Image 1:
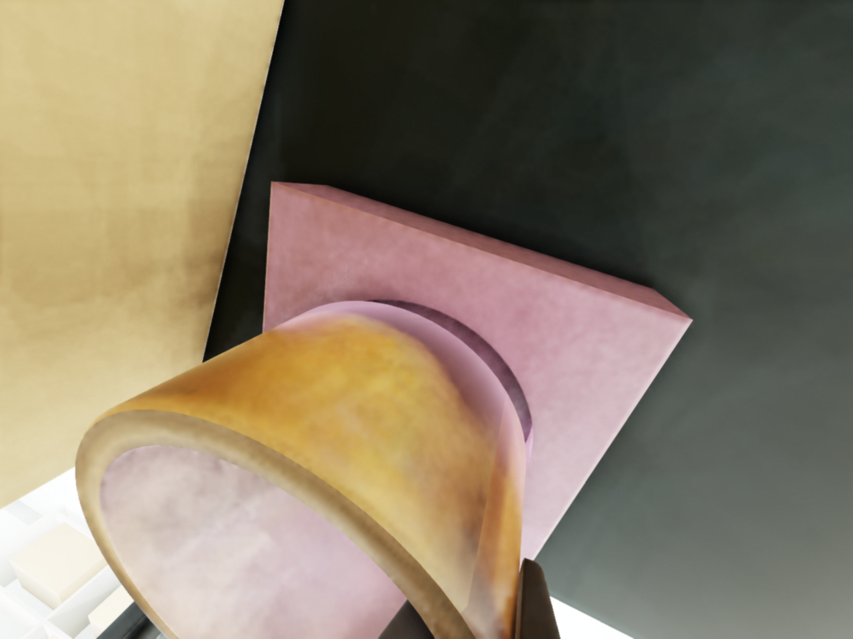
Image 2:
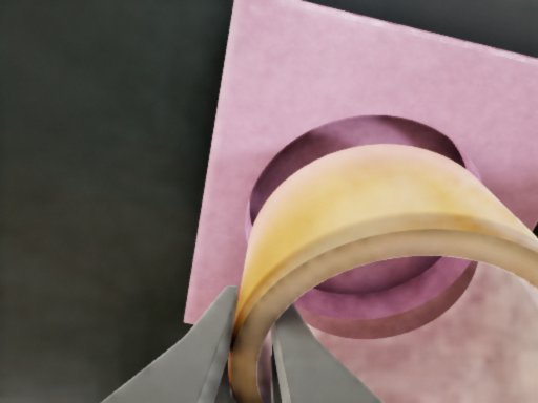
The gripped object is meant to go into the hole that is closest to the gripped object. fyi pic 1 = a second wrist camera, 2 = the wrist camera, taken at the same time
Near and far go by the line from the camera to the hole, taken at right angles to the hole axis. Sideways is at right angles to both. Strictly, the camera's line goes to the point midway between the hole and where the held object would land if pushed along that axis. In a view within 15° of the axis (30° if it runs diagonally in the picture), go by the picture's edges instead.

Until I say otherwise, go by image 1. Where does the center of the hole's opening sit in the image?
[400, 421]
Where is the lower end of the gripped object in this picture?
[379, 434]
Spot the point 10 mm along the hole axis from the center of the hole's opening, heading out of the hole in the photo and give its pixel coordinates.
[387, 440]
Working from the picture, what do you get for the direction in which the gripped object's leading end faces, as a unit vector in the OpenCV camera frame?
[0.31, -0.34, 0.89]
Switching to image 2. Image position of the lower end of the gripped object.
[371, 261]
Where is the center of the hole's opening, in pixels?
[362, 231]
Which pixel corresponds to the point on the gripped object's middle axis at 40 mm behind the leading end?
[399, 355]
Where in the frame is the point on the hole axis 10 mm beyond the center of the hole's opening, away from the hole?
[367, 246]
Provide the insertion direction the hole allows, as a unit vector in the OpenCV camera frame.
[0.06, -0.46, 0.89]
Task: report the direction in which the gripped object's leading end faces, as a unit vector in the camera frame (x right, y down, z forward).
[0.05, -0.45, 0.89]
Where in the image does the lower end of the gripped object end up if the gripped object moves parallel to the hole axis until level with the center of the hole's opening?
[365, 240]
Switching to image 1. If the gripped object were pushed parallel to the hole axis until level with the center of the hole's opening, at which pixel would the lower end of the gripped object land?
[396, 409]
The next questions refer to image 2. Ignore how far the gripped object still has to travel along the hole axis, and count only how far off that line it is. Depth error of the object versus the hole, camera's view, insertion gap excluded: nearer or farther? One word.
farther
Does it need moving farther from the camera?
No.
